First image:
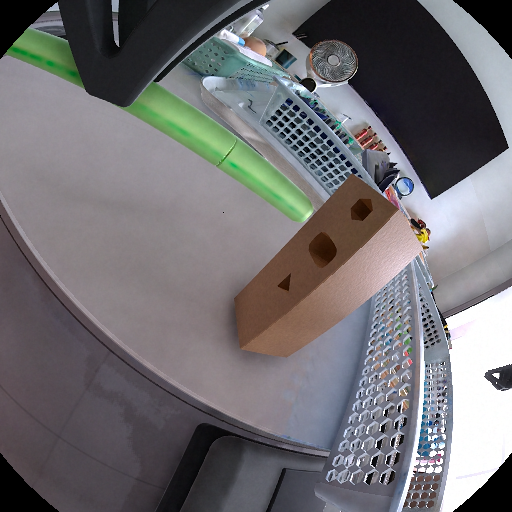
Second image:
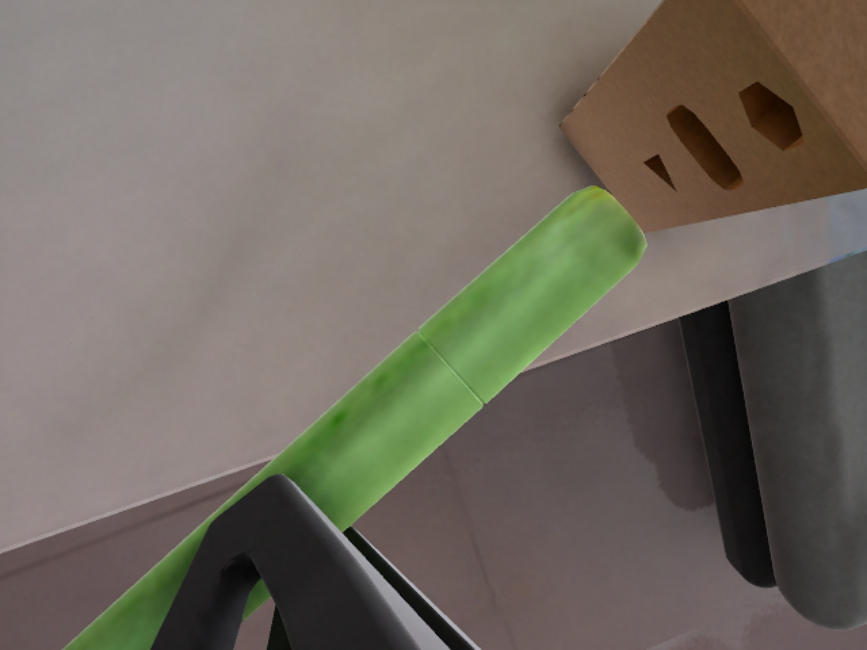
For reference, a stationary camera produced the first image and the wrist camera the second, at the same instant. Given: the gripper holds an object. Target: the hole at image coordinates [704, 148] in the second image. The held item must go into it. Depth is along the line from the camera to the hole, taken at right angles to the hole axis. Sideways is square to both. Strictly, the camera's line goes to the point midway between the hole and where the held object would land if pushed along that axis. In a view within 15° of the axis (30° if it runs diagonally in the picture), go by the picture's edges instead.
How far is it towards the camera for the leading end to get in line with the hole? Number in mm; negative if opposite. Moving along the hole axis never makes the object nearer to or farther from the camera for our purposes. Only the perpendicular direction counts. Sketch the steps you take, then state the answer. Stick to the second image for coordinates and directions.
The second image: leading end at x=620, y=213, hole at x=704, y=148
The first image: leading end at x=303, y=210, hole at x=321, y=249
Let g be the gap along the axis, d the offset away from the second image's camera, and s the offset downward in the second image
s ≈ -0.4 mm
In the second image it looks 15.8 mm out along the axis: 0.93 g + 0.37 d = 15.8
In the first image it looks -8.6 mm across the axis (down is positive): 0.98 d + 0.21 s = -8.6
Solving: g = 20.4 mm, d = -8.7 mm
Answer: -8.7
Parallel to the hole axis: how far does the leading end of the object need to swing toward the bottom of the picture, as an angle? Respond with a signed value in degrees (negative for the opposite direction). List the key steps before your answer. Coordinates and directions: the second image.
Leading end at x=620, y=213
50 mm back along its center line: x=393, y=417
If it were straight, that would be at x=385, y=404
The difference has a component of 14.9 px toward the bottom of the picture
At about 6.06 px/mm, that's 14.9 / 6.06 = 2.5 mm
Its back end leans asin(2.5 / 50) = 3° that way, so its leading end points toward the top of the picture
Answer: 3
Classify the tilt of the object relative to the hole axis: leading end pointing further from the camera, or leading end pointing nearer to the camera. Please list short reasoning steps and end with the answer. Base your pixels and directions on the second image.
Leading end at x=620, y=213
50 mm back along its center line: x=393, y=417
If it were straight, that would be at x=385, y=404
The difference has a component of 2.9 px nearer to the camera
At about 1.03 px/mm, that's 2.9 / 1.03 = 2.8 mm
Its back end leans asin(2.8 / 50) = 3° that way, so its leading end points further from the camera
Answer: Further
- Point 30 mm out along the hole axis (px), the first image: x=271, y=215
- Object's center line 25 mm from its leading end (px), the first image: x=254, y=171
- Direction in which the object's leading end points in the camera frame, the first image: [0.74, 0.41, 0.54]
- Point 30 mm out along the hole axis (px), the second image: x=570, y=257
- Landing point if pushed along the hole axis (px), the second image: x=719, y=133
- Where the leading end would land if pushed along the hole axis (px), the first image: x=334, y=234
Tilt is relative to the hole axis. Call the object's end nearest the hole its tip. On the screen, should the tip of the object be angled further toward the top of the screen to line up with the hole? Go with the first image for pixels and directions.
Yes
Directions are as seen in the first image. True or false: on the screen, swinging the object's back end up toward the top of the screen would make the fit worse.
True
